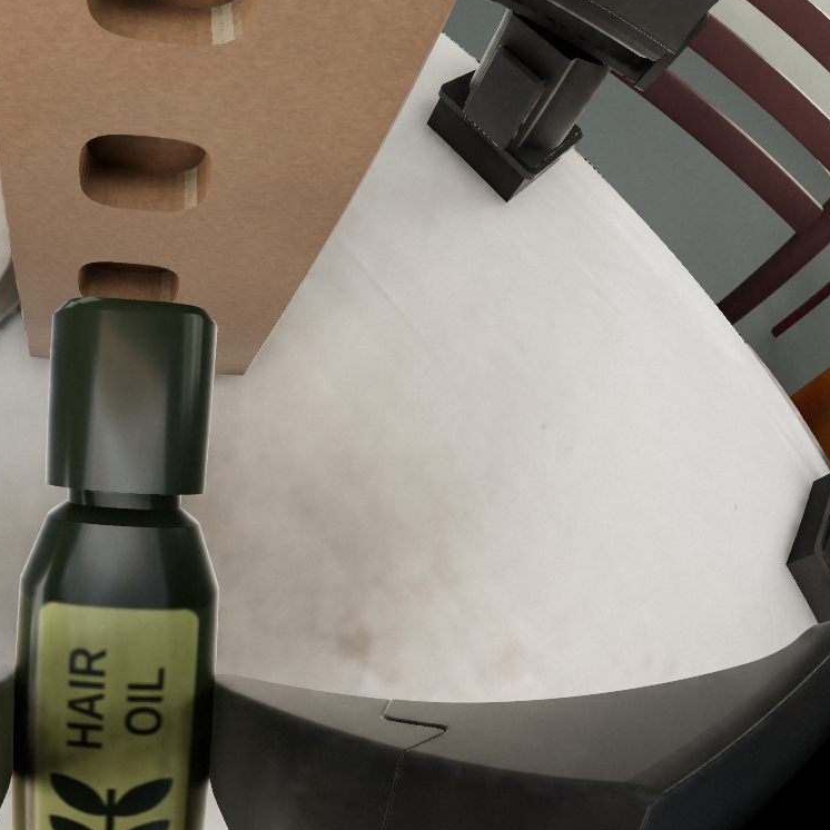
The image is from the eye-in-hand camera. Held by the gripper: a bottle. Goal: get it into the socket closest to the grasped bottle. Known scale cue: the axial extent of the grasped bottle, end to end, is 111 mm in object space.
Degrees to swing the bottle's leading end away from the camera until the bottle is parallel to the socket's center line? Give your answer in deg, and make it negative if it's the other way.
14
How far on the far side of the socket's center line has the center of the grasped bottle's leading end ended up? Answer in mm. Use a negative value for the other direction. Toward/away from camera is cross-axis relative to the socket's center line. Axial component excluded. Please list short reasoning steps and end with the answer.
Leading end at x=135, y=314, socket at x=144, y=175
Gap along the axis ≈ 36.3 mm
Pushed straight in, it lands at x=148, y=132
Its miss has a component of 43.2 px nearer to the camera
Scale that way ≈ 3.59 px/mm
Offset = 43.2 / 3.59 = 12.0 mm
So: -12.0
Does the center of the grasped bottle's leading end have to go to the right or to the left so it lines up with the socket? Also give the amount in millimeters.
left, 0.2 mm
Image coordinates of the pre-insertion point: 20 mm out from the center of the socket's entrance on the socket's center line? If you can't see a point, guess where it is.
x=137, y=262
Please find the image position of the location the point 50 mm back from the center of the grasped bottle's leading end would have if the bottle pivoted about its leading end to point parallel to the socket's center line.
x=111, y=678
